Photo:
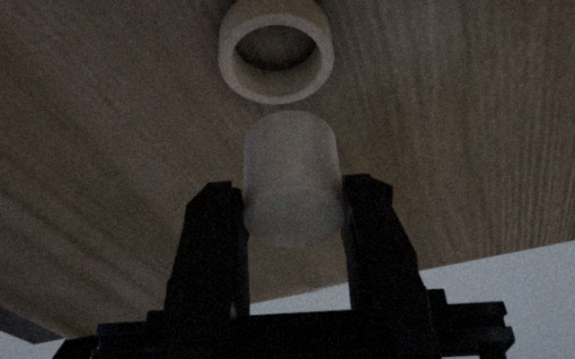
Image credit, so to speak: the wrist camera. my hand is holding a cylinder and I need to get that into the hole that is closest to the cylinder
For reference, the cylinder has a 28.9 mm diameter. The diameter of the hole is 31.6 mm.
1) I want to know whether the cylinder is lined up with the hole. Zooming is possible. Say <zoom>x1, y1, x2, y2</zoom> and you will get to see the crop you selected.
<zoom>110, 0, 460, 350</zoom>
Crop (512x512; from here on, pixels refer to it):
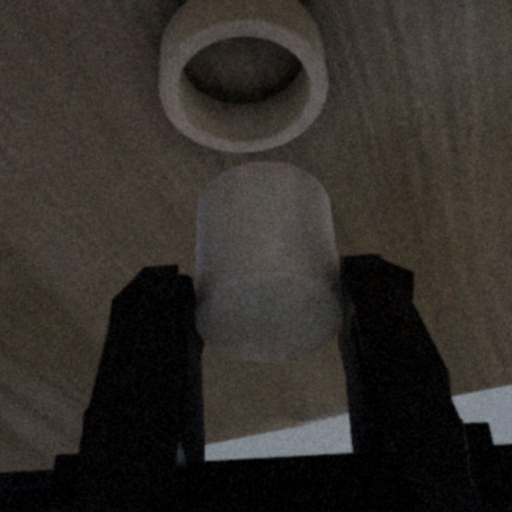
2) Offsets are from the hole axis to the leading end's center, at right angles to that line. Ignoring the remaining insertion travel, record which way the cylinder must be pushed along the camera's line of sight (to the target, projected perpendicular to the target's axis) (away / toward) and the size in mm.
Toward, 3.2 mm
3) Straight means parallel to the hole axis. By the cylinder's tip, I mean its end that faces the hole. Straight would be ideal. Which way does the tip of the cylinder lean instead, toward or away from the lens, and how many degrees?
Away from the lens, 4°
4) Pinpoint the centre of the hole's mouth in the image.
[243, 93]
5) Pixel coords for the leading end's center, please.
[263, 210]
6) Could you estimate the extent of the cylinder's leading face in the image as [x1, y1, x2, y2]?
[197, 160, 329, 254]
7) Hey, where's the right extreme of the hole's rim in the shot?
[310, 89]
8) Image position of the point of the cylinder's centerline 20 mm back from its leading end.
[267, 281]
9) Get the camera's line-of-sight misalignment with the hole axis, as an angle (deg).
40
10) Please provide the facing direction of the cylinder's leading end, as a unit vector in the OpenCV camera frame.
[-0.04, -0.75, 0.66]
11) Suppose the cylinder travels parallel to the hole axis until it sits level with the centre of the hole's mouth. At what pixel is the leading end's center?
[256, 102]
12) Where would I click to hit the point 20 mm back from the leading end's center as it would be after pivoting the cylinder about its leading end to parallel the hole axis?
[268, 285]
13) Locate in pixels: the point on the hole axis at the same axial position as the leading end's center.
[249, 201]
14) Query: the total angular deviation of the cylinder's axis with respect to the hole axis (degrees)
4
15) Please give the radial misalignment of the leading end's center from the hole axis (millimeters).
4.4
